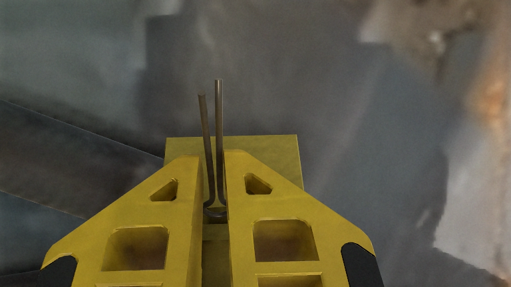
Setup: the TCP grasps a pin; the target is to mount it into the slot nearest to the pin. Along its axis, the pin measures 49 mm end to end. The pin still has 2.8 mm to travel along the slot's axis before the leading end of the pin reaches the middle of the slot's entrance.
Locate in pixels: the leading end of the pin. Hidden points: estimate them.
(218, 216)

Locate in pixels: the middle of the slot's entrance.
(224, 214)

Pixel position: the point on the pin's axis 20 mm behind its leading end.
(214, 171)

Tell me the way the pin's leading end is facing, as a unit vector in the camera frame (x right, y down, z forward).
[-0.02, 0.60, 0.80]

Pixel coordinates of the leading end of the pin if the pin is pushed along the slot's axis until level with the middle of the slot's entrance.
(218, 223)

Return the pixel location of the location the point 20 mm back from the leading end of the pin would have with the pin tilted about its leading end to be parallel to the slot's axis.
(214, 160)

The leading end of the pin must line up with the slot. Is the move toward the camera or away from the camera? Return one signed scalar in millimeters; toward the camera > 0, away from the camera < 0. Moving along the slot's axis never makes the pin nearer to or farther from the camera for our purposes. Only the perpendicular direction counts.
-3

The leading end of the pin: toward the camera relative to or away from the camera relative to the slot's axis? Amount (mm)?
3 mm toward

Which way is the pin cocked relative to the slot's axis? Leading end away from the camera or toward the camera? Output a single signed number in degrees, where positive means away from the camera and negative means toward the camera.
+9

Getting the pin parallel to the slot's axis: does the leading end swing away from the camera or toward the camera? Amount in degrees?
9 degrees toward

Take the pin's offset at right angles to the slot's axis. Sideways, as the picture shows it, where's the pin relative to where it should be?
Too far left
